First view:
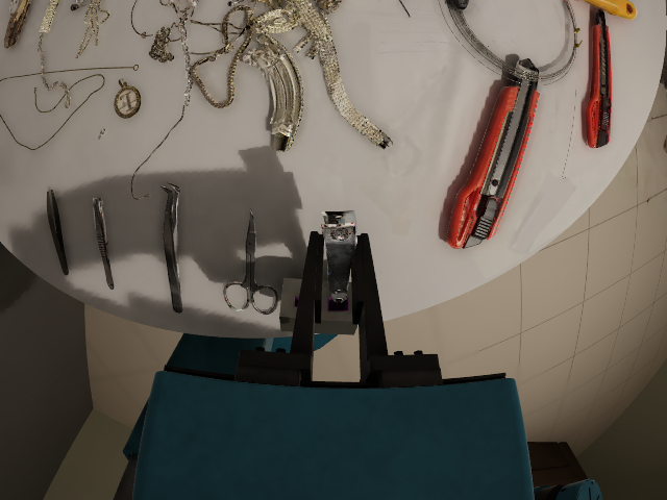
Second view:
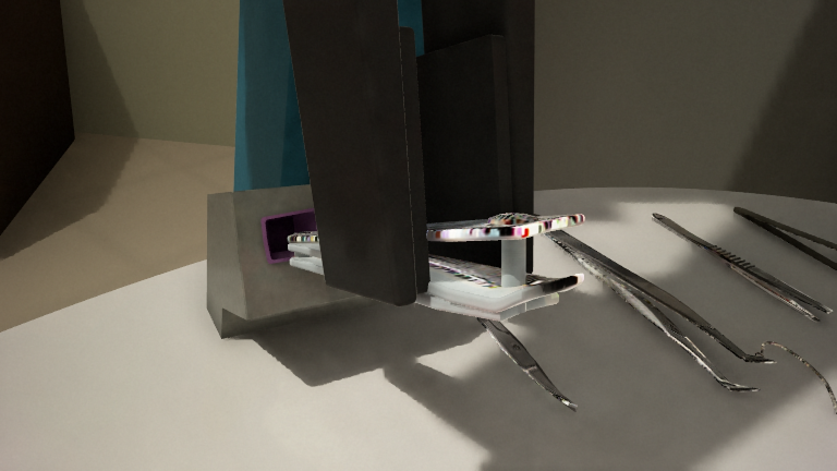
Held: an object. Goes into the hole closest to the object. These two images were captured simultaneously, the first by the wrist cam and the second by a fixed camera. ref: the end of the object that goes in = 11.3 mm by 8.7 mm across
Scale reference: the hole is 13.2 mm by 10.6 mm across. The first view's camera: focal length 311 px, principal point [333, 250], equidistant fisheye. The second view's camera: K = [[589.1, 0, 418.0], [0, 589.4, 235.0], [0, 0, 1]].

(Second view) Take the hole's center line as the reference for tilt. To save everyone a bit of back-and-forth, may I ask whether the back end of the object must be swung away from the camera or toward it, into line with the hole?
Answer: Toward
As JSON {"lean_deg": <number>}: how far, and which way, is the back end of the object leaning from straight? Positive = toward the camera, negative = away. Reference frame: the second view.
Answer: {"lean_deg": -5.7}
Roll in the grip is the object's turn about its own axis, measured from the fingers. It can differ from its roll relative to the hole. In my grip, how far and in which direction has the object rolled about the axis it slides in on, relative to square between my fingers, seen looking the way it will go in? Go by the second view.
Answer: 2.2° clockwise
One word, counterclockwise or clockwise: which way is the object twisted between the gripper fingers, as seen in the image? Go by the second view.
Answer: clockwise
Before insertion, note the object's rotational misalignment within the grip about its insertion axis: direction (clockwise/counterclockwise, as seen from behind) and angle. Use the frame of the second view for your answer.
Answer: Clockwise, 2.2°
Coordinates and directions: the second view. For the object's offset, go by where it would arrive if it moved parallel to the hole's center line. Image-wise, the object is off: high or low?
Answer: Low
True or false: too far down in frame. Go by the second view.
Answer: True
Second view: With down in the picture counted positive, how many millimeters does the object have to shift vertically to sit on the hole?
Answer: -2.8 mm
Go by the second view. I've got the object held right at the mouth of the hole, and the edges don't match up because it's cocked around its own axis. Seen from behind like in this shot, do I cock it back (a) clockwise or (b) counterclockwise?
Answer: b
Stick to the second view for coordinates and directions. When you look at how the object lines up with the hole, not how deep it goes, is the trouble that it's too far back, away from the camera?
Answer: Yes
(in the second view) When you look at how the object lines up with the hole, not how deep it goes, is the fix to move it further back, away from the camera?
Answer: No
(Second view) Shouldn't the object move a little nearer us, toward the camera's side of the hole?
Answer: Yes
